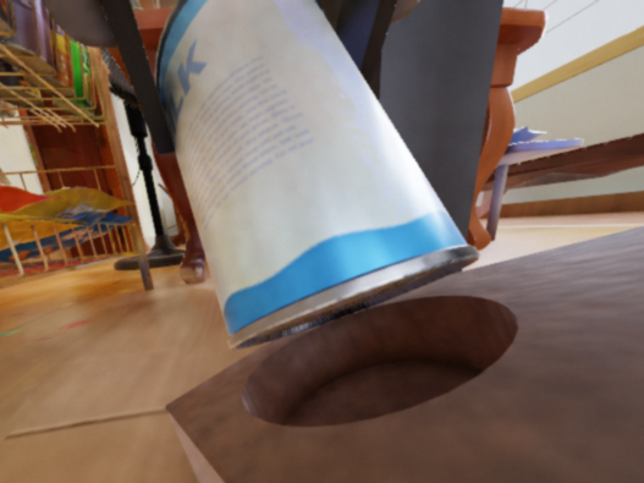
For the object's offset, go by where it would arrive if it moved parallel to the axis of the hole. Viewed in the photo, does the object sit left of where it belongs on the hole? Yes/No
No
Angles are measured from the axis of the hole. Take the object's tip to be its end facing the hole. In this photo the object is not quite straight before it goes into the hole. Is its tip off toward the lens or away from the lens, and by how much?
Toward the lens, 15°
